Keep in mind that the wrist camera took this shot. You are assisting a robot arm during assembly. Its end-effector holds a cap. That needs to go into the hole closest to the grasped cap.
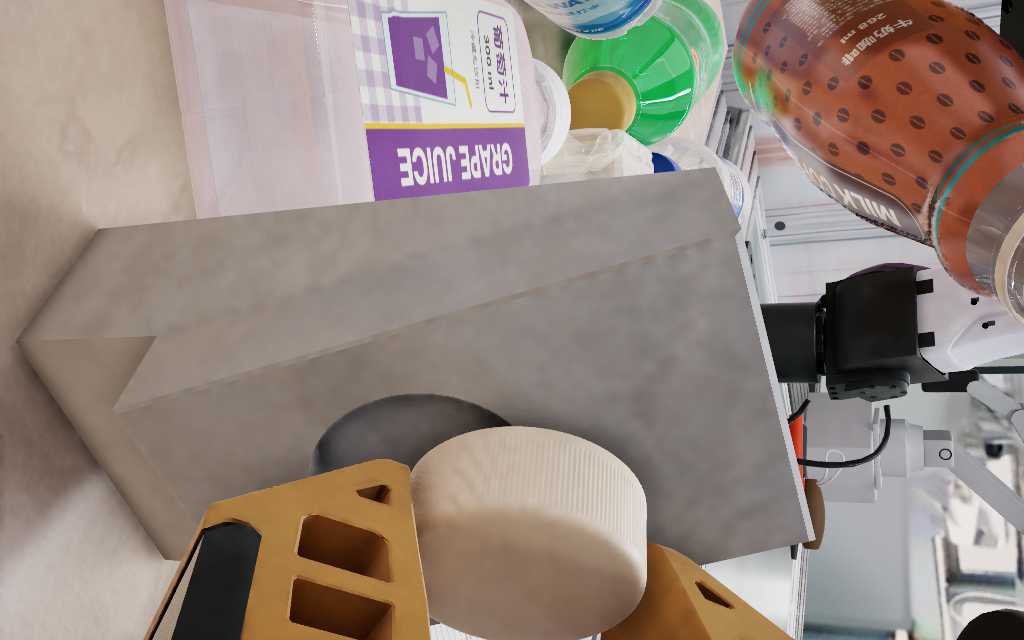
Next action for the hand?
Tilt the cap's back end 3.0° to the right and 10.5° toward the viewer, pivoting on its leading end. Move the cap 15.2 mm to the left and 2.2 mm away from the viewer. Then slide it straight in.
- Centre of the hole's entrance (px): (426, 488)
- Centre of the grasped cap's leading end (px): (525, 504)
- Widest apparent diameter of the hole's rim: 236 px
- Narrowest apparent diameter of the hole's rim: 176 px
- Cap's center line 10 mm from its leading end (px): (520, 562)
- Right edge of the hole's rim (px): (544, 495)
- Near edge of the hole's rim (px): (429, 394)
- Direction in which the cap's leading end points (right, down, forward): [0.08, -0.68, 0.73]
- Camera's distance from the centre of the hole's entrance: 14.8 cm
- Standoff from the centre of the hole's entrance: 4.5 mm
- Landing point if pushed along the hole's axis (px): (525, 484)
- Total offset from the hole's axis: 15.3 mm
